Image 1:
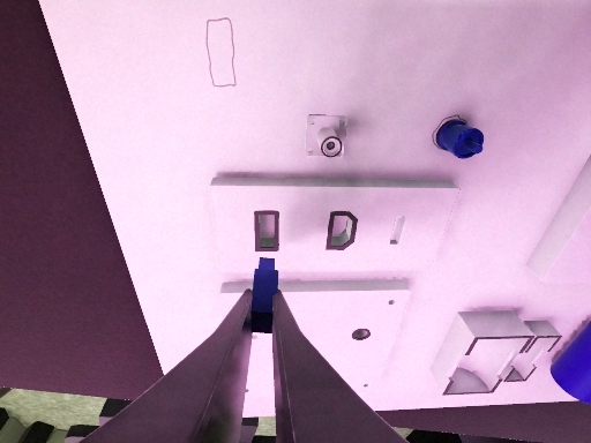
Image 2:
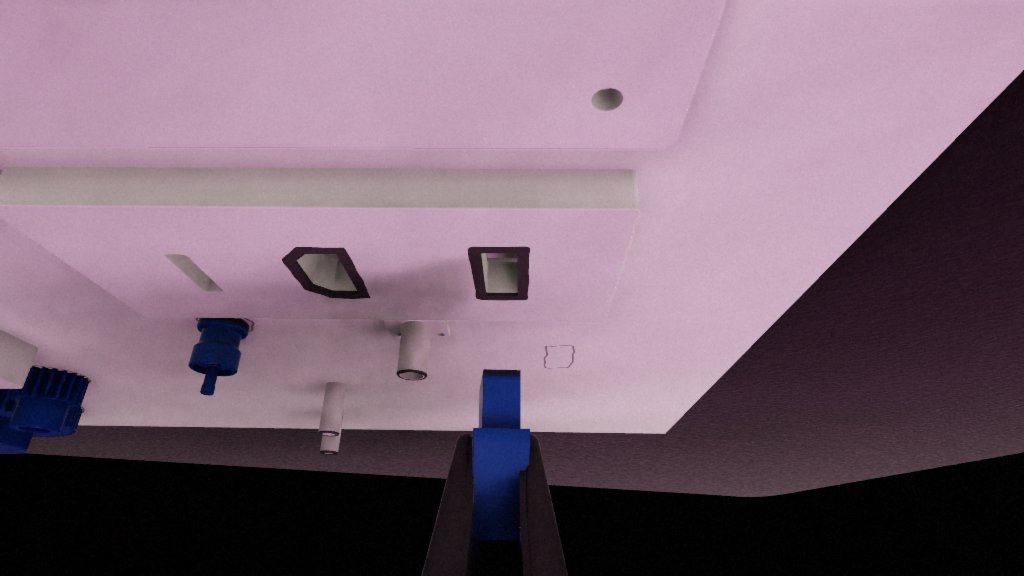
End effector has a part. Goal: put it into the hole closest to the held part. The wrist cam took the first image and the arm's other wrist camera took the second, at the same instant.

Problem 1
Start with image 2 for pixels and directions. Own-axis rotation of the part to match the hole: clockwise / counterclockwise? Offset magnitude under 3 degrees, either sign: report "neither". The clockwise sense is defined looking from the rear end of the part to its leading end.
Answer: Counterclockwise

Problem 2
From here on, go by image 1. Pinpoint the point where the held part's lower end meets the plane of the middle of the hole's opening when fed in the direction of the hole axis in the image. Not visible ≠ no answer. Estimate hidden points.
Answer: [266, 241]

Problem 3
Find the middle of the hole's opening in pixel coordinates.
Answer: [266, 231]

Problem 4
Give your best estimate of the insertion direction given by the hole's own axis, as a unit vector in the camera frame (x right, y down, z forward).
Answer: [-0.07, -0.53, 0.85]

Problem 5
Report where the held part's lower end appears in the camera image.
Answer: [264, 275]

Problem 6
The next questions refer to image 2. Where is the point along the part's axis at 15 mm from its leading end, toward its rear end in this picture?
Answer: [497, 466]

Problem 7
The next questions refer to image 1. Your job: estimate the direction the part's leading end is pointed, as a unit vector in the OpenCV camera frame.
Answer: [-0.06, -0.45, 0.89]

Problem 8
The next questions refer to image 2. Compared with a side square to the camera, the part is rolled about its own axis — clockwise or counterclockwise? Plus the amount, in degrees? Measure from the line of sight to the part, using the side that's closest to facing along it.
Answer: Clockwise, 4 degrees

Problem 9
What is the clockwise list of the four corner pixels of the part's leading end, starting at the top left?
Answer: [483, 369], [520, 370], [511, 390], [479, 390]

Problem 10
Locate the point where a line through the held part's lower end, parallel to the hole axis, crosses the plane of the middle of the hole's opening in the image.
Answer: [501, 262]

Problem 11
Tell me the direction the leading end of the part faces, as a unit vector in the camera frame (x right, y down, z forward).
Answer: [0.01, -0.93, 0.36]

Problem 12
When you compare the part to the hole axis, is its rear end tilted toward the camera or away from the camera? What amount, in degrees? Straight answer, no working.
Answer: Away, 5 degrees

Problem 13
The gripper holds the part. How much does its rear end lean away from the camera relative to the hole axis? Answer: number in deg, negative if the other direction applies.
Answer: 5

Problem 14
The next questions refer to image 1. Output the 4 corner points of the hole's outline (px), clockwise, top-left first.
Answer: [258, 214], [274, 214], [274, 247], [259, 247]

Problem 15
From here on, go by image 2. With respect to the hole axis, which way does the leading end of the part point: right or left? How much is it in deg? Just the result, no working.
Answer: Left, 1 degree

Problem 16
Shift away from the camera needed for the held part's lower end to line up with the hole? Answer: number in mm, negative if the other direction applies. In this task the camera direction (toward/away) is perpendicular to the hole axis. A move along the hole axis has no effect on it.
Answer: 5.9

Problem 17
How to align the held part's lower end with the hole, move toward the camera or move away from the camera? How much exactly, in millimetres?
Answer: Away, 5.9 mm

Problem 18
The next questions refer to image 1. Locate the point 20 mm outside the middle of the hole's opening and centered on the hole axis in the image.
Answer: [266, 257]

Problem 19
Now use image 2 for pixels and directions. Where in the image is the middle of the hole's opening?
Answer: [500, 276]

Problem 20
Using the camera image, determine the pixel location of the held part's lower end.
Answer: [498, 381]

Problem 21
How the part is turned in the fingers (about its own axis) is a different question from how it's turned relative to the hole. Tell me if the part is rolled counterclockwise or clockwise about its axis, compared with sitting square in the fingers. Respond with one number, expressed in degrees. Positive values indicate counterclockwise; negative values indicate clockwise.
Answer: -5

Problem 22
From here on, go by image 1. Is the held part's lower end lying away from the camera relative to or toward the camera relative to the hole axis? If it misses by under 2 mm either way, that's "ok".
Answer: Away

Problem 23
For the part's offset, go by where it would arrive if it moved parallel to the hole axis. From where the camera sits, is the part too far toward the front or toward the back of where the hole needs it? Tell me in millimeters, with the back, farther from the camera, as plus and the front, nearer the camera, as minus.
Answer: +5.9 mm
